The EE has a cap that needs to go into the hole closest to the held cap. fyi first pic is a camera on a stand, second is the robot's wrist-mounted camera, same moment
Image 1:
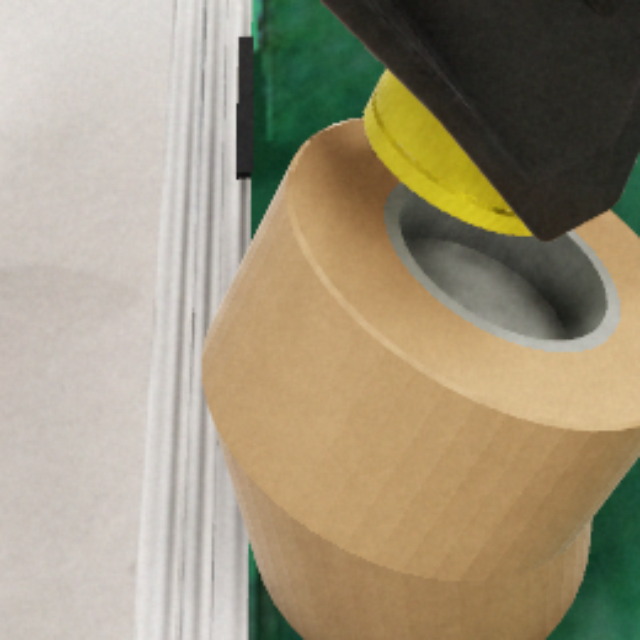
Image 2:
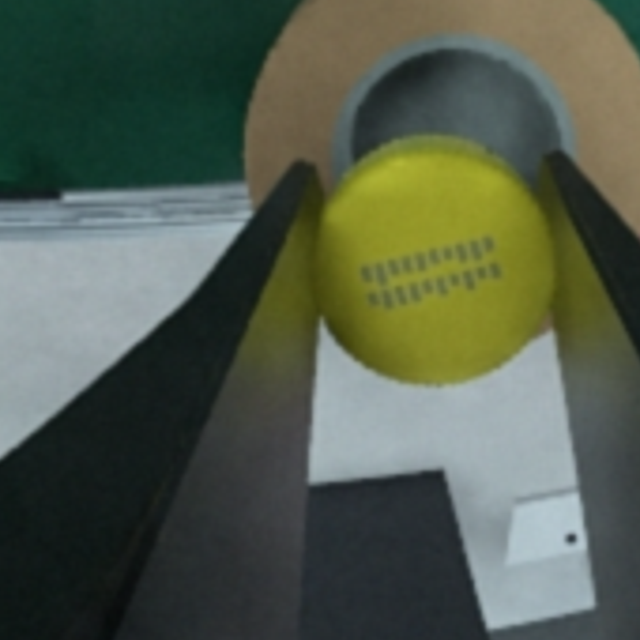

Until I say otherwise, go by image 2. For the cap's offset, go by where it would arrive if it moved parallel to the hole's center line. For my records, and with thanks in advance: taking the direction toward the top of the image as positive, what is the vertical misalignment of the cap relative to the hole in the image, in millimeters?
-11.2 mm

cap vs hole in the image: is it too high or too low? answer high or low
low

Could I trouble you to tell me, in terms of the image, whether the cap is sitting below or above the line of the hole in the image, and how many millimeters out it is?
Below, 11.2 mm

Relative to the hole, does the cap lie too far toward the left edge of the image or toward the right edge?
It lies too far toward the left edge.
